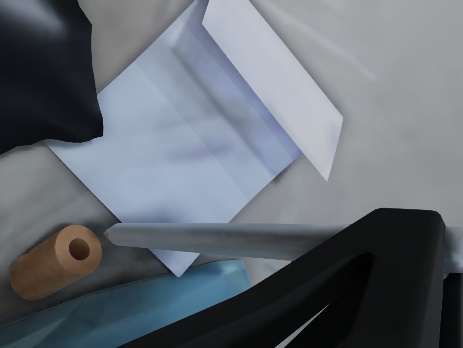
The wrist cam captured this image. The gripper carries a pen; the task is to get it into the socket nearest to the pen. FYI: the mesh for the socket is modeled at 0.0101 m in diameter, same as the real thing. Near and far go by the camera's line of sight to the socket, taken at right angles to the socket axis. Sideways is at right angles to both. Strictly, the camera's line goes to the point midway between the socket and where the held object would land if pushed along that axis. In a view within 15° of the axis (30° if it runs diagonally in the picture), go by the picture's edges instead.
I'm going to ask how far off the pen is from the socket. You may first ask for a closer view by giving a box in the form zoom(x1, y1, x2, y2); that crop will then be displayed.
zoom(0, 180, 130, 310)
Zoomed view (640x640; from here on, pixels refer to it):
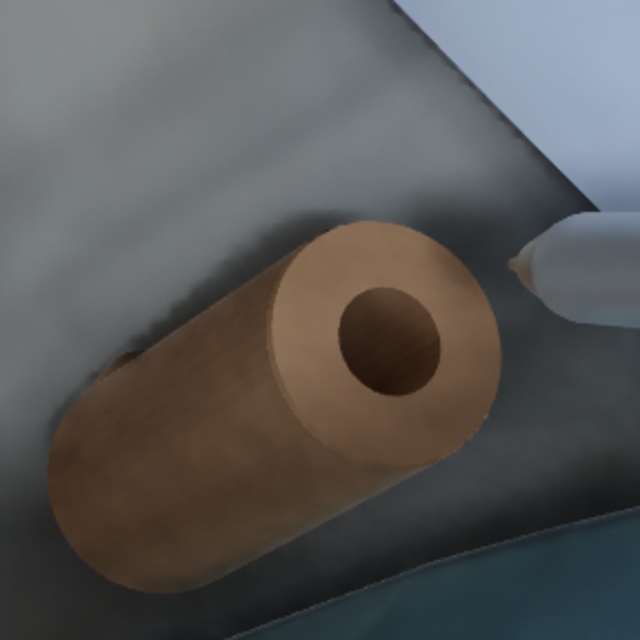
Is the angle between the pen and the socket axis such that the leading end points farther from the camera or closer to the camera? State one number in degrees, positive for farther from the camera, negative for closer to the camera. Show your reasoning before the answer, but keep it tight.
Leading end at (512, 264)
10 mm back along its center line: (571, 267)
If it were straight, that would be at (581, 222)
The difference has a component of 26.3 px closer to the camera
At about 10.43 px/mm, that's 26.3 / 10.43 = 2.5 mm
Its rear end leans asin(2.5 / 10) = 14° that way, so its leading end points farther from the camera
Final answer: 14
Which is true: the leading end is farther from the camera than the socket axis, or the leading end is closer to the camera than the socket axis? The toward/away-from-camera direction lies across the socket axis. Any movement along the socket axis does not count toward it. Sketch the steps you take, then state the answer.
Leading end at (512, 264), socket at (390, 341)
Gap along the axis ≈ 30.8 mm
Pushed straight in, it lands at (321, 379)
Its miss has a component of 78.5 px closer to the camera
Scale that way ≈ 9.97 px/mm
Offset = 78.5 / 9.97 = 7.9 mm
Final answer: Closer
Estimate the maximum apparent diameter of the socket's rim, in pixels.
113 px
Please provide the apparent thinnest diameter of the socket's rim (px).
98 px
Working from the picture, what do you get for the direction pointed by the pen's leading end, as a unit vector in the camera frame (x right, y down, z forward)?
[-0.65, 0.06, 0.76]
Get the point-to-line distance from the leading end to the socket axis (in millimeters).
7.9 mm
